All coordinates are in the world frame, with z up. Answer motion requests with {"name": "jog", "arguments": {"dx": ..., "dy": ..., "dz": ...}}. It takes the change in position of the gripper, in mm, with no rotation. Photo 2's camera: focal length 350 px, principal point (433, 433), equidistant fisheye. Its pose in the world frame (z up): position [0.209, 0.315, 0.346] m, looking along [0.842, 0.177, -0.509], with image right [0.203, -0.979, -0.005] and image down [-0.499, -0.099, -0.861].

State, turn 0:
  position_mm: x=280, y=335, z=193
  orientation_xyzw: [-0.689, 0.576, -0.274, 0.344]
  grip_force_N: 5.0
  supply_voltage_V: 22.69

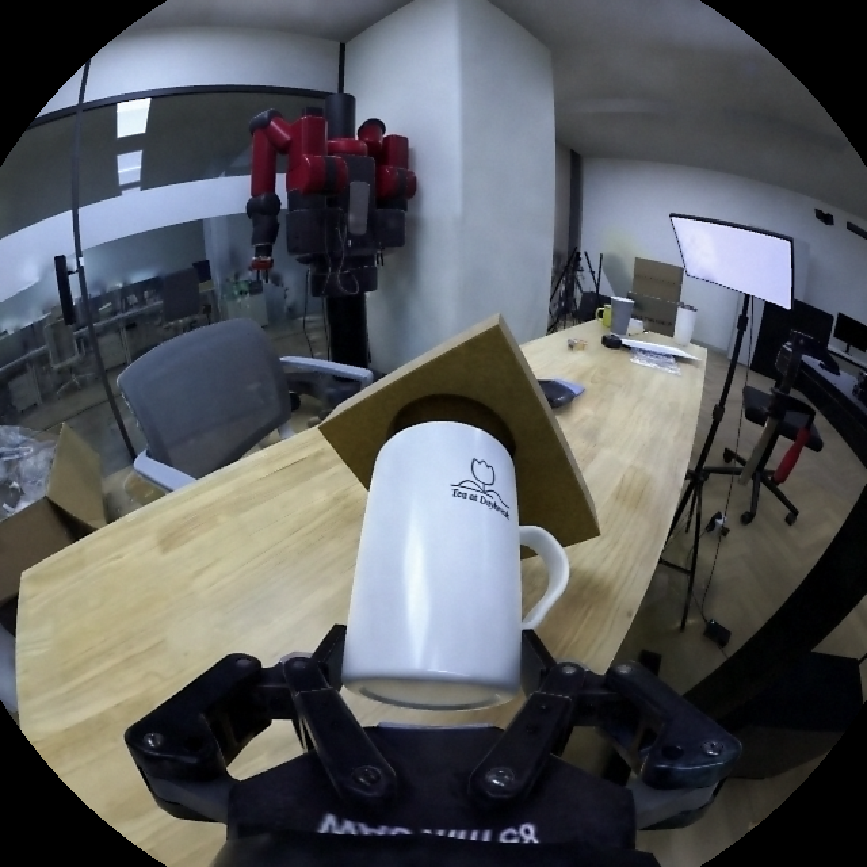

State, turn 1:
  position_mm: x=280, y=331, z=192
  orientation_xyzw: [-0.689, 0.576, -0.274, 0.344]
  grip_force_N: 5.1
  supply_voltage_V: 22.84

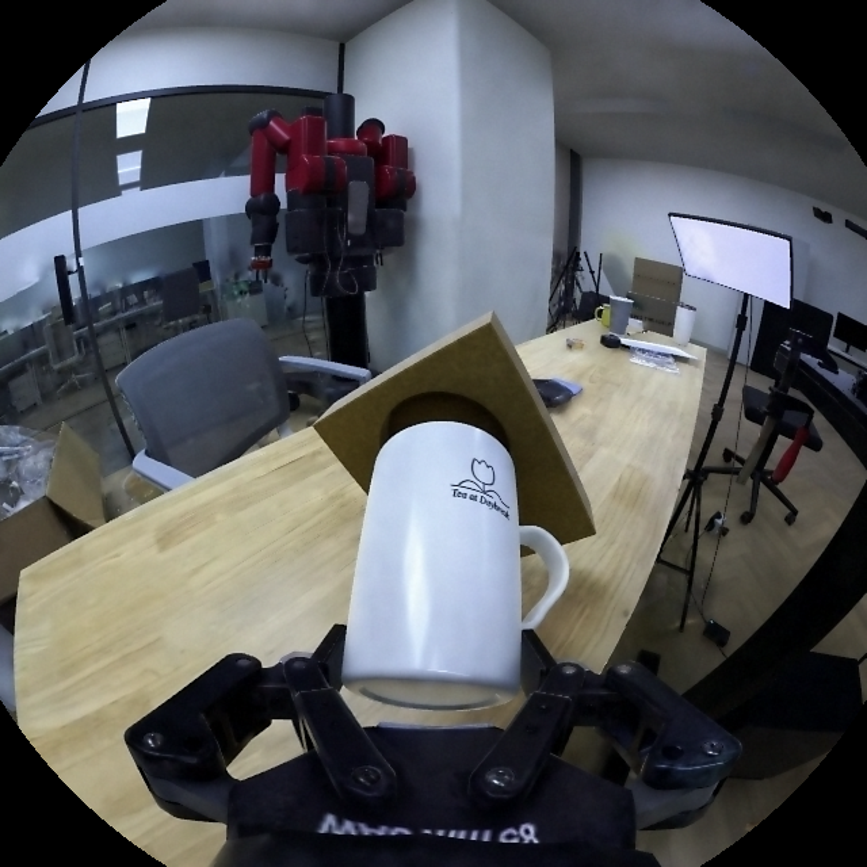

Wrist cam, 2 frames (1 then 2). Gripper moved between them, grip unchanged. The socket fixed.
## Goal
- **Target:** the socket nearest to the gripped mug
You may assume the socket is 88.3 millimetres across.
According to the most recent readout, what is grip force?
5.1 N
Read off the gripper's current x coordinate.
280 mm
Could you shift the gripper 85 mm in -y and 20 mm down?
{"name": "jog", "arguments": {"dx": 0, "dy": -85, "dz": -20}}
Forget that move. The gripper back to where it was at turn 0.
{"name": "jog", "arguments": {"dx": 0, "dy": 4, "dz": 1}}
